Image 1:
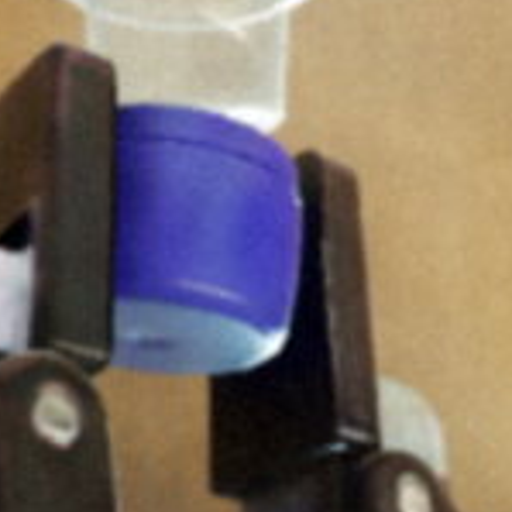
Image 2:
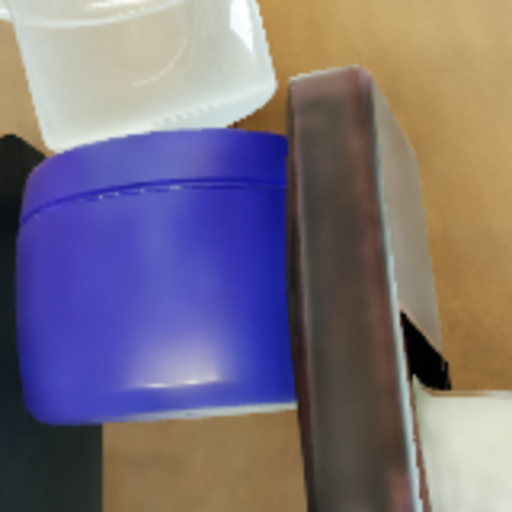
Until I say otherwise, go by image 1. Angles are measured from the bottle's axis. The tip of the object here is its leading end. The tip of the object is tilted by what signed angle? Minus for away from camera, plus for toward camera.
-8°
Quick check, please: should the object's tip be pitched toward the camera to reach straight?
Yes
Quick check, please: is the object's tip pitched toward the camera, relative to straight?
No
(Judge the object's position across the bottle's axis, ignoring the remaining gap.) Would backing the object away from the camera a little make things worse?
Yes
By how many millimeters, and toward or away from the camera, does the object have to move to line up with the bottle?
1.0 mm toward the camera.
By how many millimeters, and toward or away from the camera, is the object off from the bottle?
1.0 mm away from the camera.
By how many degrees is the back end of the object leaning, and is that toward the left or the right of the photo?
6°, toward the left.
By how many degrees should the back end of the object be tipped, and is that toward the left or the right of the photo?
6°, toward the right.
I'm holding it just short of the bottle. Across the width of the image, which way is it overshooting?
To the left.
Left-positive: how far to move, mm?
-1.3 mm
